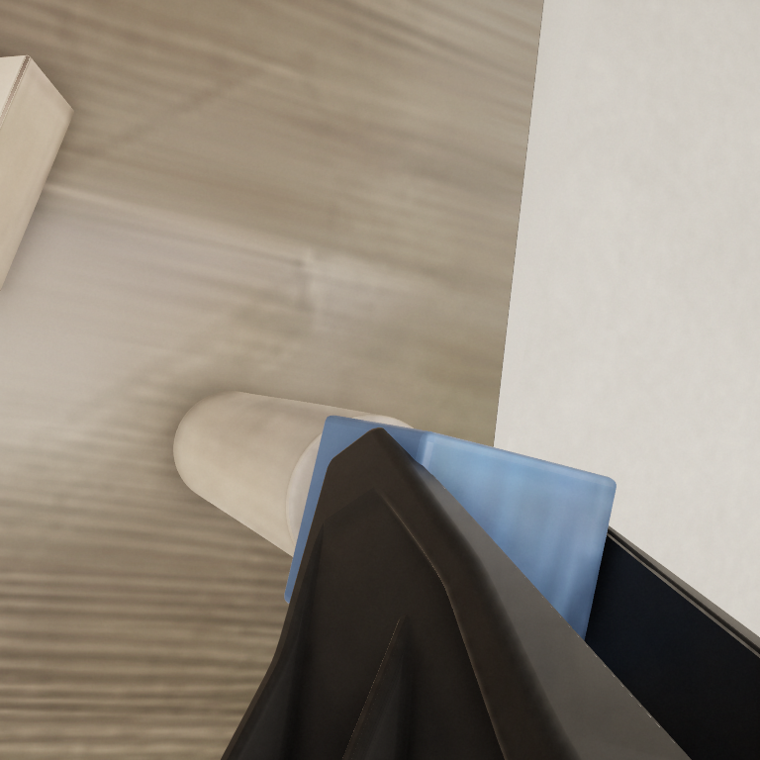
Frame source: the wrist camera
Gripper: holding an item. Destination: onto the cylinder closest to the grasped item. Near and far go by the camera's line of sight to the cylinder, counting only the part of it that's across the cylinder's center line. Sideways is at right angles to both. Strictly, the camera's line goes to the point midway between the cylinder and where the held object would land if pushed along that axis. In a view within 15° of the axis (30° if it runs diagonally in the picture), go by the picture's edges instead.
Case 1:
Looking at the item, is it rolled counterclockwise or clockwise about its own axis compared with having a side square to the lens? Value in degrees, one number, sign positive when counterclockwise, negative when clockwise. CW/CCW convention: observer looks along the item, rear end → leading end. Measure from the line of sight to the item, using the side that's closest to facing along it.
9
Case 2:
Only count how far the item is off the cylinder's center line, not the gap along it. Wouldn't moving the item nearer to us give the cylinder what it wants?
No
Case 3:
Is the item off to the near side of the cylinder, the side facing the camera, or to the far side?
near
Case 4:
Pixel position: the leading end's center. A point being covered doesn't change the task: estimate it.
(392, 523)
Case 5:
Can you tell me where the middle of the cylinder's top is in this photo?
(370, 500)
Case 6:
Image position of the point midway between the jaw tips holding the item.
(450, 477)
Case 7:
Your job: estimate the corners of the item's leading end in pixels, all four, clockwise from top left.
(325, 413), (491, 454), (454, 624), (280, 601)
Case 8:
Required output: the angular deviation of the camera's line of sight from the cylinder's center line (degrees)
27 deg
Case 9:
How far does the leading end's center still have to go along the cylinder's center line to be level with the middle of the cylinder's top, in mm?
18 mm
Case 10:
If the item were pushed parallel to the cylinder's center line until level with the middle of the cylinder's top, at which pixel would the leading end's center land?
(346, 504)
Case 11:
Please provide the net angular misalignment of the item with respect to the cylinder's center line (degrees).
1 deg
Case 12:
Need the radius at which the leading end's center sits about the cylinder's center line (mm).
4 mm
